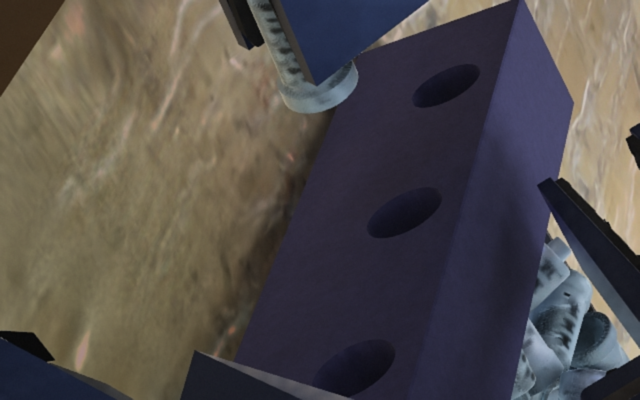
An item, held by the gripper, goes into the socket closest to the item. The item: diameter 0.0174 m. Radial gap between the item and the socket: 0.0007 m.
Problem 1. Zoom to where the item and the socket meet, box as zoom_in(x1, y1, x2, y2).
zoom_in(210, 20, 490, 300)
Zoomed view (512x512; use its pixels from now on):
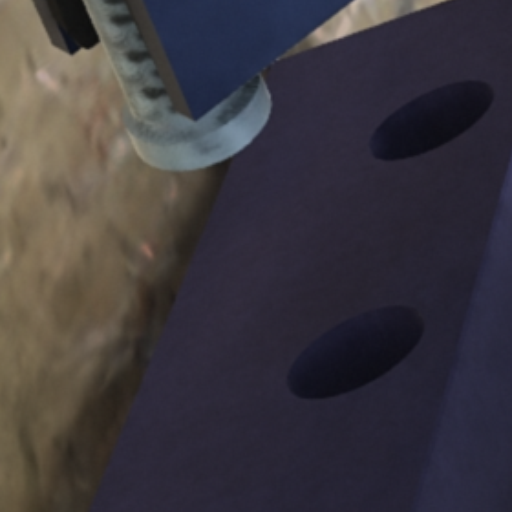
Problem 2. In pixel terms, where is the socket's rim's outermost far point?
[339, 323]
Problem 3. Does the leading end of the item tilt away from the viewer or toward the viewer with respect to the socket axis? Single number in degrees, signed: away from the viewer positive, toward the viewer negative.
14
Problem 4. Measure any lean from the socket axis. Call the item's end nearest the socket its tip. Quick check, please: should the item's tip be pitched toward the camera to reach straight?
Yes
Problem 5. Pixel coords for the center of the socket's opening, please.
[355, 352]
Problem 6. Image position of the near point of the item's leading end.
[222, 162]
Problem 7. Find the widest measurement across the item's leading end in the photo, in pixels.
144 px
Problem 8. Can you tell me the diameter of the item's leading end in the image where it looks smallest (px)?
83 px
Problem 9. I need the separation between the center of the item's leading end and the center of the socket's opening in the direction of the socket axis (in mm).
33.1 mm
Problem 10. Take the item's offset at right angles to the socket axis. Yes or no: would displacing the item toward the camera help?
Yes
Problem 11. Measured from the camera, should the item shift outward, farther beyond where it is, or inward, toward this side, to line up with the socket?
Inward
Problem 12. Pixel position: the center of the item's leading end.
[203, 124]
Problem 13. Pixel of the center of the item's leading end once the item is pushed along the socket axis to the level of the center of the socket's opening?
[322, 341]
